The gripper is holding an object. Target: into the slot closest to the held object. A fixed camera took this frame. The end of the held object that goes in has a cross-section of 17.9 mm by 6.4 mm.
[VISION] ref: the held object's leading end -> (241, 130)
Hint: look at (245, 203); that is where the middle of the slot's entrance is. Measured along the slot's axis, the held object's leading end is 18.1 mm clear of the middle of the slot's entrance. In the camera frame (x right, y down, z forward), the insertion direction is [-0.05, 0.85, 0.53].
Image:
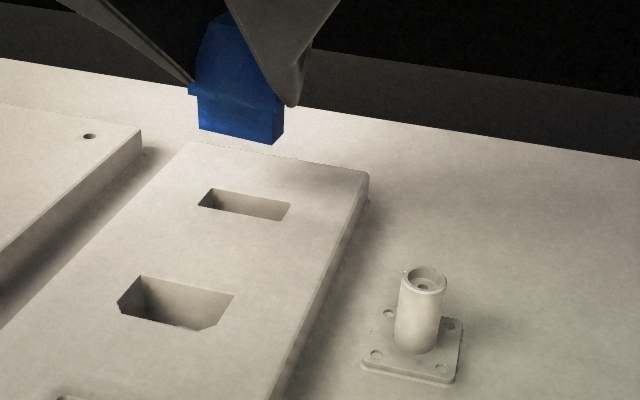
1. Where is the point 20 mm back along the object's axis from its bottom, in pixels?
(240, 45)

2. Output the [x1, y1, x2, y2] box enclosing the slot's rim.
[196, 187, 292, 221]

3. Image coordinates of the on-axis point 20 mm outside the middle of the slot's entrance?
(244, 126)

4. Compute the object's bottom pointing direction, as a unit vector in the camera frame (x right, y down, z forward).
[-0.05, 0.83, 0.56]

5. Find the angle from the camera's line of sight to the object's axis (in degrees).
61°

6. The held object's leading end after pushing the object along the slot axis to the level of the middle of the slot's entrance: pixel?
(242, 200)

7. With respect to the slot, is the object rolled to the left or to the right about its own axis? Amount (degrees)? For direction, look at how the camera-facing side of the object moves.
left, 5°

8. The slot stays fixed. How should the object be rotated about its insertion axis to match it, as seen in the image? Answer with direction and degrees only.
counterclockwise 5 degrees

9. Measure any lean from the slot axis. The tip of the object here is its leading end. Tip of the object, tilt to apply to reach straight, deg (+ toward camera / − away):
2°

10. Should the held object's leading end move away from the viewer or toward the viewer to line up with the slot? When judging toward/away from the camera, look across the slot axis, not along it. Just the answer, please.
toward

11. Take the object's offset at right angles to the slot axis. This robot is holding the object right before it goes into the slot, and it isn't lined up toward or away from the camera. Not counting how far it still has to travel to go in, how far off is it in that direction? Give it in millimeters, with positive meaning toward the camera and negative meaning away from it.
-1.6 mm

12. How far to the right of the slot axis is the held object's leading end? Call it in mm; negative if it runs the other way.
-0.6

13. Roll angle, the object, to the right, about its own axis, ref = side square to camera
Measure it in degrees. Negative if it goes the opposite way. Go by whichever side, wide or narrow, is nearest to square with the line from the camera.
-26

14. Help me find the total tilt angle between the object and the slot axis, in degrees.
2°
